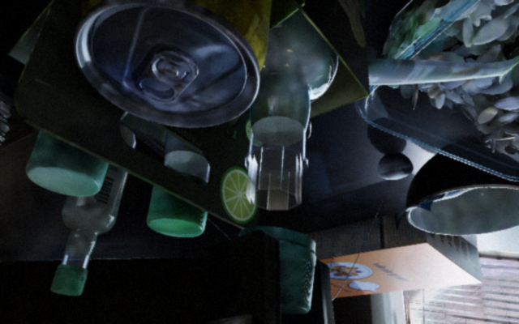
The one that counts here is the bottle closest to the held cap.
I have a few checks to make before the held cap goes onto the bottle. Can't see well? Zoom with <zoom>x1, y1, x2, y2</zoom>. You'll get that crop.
<zoom>180, 140, 340, 300</zoom>
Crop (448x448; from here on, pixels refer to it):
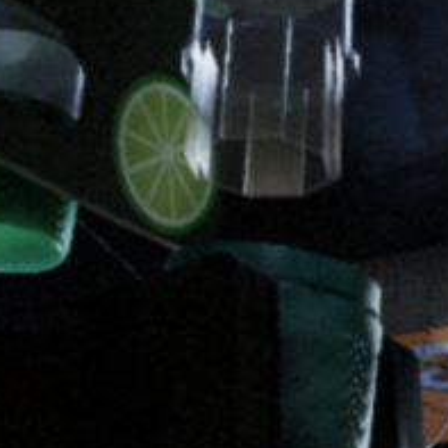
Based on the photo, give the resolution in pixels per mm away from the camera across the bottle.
3.2
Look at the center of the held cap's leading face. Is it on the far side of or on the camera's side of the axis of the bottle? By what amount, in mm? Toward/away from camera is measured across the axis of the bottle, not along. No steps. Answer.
10 mm to the camera's side
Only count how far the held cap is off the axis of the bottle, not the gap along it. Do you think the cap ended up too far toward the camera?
Yes
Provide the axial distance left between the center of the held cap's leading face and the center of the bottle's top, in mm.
18
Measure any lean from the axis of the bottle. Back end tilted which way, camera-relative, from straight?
Away from the camera.
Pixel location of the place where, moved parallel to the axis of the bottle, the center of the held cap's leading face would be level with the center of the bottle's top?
(280, 135)
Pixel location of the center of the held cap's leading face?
(272, 278)
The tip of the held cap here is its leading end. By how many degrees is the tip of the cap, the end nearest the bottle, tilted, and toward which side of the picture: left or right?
4° to the right
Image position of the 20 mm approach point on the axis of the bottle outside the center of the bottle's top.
(253, 316)
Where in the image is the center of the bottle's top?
(262, 167)
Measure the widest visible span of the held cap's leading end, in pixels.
217
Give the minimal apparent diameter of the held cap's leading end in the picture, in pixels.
64
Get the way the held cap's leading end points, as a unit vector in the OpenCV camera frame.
[0.15, -0.88, 0.46]
